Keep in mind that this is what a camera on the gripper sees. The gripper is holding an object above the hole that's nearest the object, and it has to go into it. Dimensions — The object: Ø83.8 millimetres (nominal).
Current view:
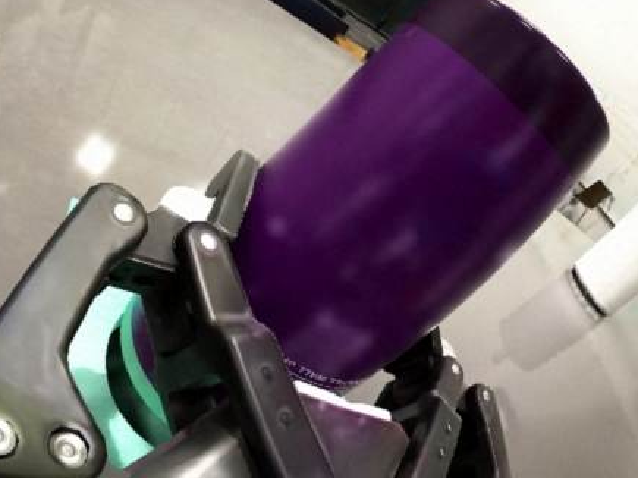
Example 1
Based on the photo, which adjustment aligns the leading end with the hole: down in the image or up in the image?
Down
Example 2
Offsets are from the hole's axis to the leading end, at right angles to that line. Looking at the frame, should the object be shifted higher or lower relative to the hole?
Lower
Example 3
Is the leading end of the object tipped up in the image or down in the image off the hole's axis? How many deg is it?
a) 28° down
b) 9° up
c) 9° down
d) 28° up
c
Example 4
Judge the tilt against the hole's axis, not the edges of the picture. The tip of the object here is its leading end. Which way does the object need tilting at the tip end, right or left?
Right
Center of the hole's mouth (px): (203, 372)
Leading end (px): (213, 357)
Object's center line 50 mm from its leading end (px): (289, 297)
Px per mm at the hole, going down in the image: 2.0
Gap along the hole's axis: 9.0 mm
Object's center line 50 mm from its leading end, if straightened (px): (272, 307)
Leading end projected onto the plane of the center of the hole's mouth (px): (205, 363)
